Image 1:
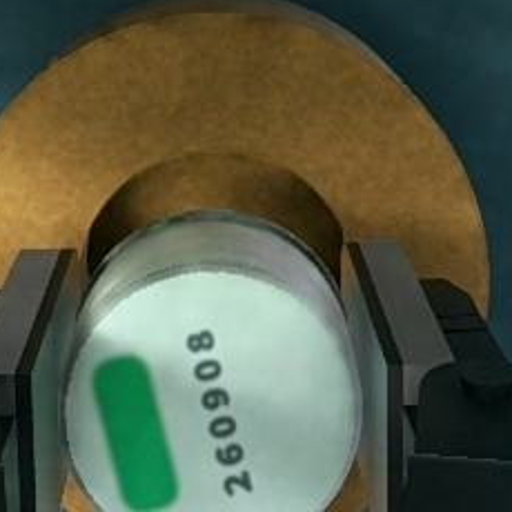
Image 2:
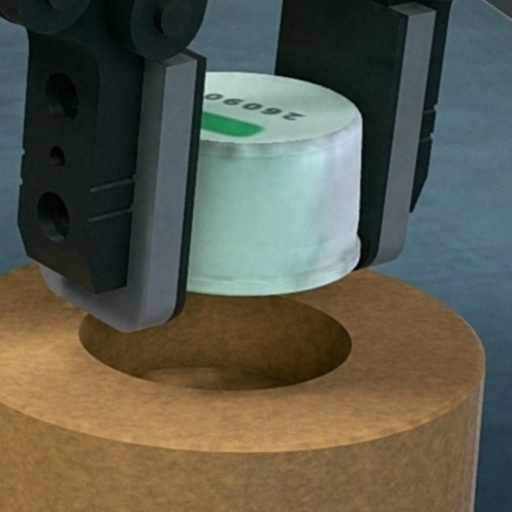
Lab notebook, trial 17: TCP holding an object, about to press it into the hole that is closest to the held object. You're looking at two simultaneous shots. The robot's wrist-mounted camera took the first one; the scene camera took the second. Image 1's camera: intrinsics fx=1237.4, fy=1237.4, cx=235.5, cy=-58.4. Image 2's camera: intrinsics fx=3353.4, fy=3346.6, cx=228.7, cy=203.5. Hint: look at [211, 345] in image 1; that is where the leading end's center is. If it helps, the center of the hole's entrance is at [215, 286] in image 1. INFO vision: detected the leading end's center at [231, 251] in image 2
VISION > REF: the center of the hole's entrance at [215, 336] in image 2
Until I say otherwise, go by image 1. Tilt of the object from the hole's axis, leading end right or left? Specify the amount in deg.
0 degrees

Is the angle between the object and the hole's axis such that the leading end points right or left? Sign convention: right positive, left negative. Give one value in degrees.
0

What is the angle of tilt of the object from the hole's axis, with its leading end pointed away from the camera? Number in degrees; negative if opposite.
+1

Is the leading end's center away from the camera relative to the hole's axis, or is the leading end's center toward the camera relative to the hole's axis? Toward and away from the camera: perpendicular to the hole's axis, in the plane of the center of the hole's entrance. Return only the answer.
away

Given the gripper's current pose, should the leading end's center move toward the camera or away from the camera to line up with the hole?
toward
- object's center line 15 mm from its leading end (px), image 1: [210, 395]
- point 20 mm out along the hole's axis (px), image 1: [214, 343]
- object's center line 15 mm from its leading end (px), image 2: [237, 144]
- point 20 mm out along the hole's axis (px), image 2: [222, 196]
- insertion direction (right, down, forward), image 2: [-0.05, 0.94, 0.34]
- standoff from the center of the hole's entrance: 13.2 mm
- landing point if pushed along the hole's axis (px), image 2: [226, 344]
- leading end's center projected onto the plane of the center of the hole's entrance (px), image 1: [212, 307]

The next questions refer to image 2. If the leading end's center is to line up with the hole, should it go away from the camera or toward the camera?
away

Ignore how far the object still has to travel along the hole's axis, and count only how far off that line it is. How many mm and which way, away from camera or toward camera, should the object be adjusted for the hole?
2.4 mm away from the camera.
